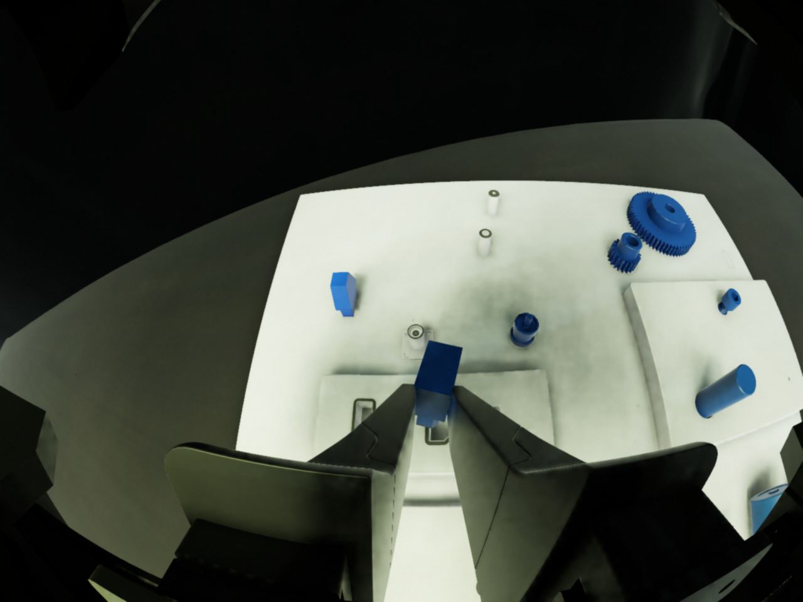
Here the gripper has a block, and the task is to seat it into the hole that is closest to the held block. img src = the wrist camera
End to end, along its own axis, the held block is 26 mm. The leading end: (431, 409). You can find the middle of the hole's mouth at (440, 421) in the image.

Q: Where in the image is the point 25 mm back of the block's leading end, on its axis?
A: (439, 368)
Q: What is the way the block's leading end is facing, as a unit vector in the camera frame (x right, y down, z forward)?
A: [-0.03, 0.77, 0.64]
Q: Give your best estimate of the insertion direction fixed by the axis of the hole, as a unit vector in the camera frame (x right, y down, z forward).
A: [0.12, 0.53, 0.84]
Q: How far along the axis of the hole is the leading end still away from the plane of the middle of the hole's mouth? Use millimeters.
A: Can't tell exactly from nearly end-on: about 23 to 40 mm. A look from the side would settle it.
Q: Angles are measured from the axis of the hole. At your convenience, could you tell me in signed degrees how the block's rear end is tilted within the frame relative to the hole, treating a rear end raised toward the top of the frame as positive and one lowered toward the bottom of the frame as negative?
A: +18°
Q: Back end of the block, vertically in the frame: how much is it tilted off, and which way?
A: 18°, up
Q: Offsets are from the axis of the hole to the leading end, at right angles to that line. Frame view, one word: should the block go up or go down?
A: up
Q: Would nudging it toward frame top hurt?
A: No
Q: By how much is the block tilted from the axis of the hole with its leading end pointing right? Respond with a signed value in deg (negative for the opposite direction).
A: -8
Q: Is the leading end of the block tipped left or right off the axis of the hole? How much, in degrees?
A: left, 8 degrees
